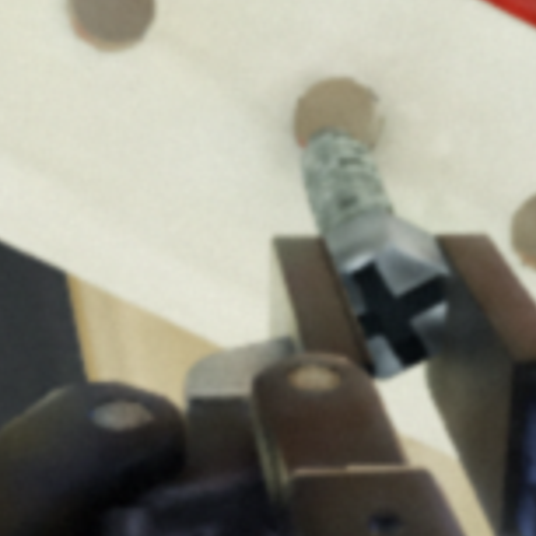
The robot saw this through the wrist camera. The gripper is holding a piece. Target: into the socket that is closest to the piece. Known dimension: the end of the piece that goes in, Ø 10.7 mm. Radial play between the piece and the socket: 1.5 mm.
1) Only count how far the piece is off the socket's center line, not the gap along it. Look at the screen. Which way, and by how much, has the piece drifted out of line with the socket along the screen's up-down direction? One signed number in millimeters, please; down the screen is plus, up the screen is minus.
+2.7 mm

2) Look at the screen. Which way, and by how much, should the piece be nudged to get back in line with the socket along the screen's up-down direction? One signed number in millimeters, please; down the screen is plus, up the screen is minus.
-2.7 mm

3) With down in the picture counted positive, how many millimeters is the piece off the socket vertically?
2.7 mm

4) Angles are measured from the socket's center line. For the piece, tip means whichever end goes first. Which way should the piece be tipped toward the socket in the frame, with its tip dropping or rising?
dropping

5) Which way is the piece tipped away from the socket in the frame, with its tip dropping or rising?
rising

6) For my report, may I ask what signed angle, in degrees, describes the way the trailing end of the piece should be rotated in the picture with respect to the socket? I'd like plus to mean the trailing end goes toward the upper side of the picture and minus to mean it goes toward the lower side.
+12°

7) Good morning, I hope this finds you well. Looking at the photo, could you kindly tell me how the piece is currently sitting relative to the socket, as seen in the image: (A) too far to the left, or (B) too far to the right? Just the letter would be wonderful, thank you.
A

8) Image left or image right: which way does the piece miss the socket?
Image left

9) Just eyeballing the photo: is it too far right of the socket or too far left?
It's too far left.

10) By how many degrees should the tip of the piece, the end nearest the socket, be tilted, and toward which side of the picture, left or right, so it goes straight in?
3° to the right

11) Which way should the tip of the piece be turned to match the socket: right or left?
Right

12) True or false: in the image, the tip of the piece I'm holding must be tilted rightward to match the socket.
True
